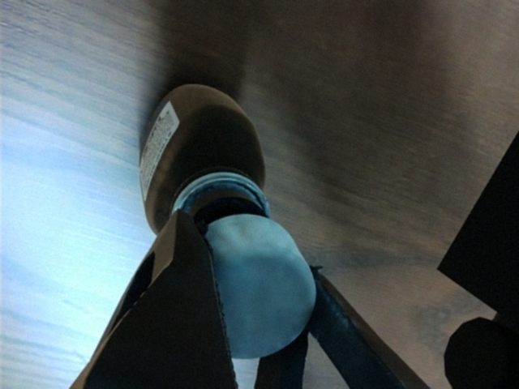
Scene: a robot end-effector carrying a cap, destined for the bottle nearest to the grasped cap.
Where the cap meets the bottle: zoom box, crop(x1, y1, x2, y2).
crop(110, 150, 320, 360)
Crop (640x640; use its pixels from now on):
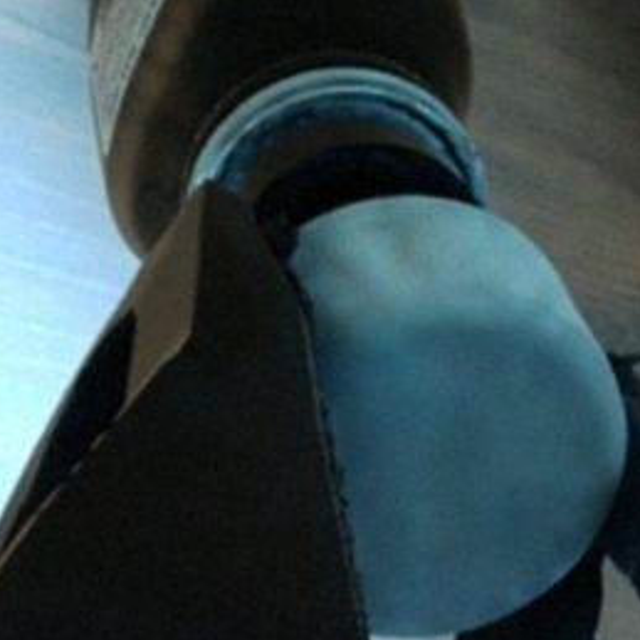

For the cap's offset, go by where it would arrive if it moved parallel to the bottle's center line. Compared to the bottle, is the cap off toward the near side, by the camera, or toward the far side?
Toward the near side, 3 mm.

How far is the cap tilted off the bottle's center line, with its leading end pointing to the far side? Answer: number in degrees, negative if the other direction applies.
-1

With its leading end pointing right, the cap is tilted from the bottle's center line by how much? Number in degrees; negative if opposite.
0

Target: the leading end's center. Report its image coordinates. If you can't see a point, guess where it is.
[393, 369]

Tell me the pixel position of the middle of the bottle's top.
[362, 271]

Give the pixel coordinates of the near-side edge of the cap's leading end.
[325, 211]

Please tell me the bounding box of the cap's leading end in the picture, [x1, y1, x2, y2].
[203, 195, 574, 533]

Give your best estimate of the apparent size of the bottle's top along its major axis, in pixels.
269 px

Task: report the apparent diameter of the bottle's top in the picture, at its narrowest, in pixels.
236 px

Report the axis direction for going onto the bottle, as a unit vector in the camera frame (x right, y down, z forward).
[-0.22, -0.35, 0.91]

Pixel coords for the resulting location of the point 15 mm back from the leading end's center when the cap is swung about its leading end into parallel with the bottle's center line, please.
[434, 468]

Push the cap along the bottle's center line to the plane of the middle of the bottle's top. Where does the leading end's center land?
[342, 249]

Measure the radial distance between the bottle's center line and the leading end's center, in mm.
3 mm
